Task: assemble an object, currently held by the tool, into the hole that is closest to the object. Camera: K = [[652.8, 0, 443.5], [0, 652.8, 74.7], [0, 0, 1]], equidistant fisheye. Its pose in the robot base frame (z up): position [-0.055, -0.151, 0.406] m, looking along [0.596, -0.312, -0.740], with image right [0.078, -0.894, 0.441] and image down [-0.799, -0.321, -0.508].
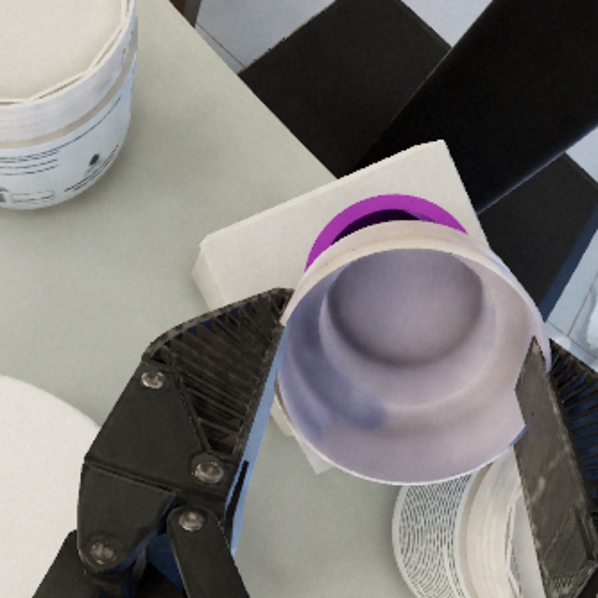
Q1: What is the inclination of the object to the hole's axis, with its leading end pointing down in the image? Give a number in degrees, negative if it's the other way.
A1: -9

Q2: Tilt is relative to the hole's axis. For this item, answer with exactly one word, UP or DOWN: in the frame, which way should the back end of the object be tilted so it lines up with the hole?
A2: UP

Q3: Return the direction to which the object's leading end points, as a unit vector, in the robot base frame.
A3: [0.59, -0.23, -0.78]

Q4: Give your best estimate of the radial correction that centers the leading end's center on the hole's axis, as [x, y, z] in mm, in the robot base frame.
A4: [2.0, 2.3, 0.7]

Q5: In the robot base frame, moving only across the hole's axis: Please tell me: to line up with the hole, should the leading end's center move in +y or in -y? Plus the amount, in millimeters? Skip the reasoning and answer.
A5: +y, 2 mm

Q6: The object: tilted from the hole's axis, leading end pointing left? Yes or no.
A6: no

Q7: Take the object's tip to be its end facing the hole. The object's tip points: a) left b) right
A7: b

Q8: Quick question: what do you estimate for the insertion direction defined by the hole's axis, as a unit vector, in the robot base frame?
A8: [0.41, -0.08, -0.91]

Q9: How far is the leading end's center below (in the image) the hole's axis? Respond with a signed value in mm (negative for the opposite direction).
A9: 3

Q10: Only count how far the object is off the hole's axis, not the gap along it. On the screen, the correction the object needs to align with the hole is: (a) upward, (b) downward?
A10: (a) upward

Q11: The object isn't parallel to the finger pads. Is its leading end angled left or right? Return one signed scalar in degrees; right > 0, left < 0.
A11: 0

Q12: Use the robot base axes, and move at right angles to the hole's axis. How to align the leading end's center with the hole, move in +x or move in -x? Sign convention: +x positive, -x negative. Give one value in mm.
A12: 2
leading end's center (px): (404, 295)
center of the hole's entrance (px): (395, 284)
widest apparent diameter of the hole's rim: 150 px
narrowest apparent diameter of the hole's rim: 146 px
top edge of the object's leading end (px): (404, 224)
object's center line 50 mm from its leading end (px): (411, 364)
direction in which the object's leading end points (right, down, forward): [-0.09, 0.00, 1.00]
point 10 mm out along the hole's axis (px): (402, 289)
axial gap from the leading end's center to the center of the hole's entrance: 5 mm
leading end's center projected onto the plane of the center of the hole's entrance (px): (400, 292)
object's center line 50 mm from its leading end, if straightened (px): (455, 329)
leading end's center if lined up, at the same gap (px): (399, 286)
